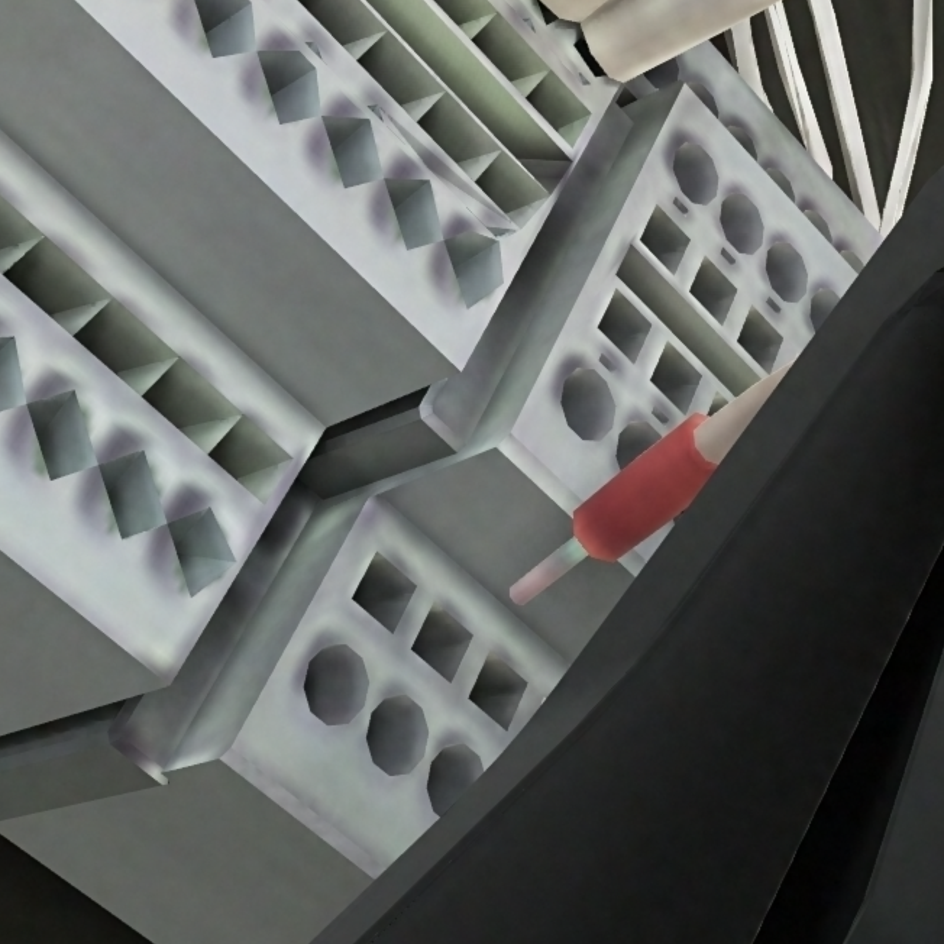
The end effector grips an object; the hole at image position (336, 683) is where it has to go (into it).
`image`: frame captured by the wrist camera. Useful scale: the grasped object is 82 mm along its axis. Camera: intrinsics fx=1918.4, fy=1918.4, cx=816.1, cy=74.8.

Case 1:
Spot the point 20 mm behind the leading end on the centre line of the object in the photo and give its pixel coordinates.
x=733, y=431
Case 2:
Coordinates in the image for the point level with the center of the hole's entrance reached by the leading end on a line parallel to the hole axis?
x=406, y=627
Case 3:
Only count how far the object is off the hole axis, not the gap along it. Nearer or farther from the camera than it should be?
farther
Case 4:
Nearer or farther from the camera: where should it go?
nearer
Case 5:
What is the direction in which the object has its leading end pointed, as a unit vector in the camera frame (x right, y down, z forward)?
[-0.64, 0.56, 0.53]
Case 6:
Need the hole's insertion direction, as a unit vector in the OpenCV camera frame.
[-0.76, 0.34, 0.56]
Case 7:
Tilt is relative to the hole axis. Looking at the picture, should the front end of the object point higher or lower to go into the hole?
higher
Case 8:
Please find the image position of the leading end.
x=517, y=595
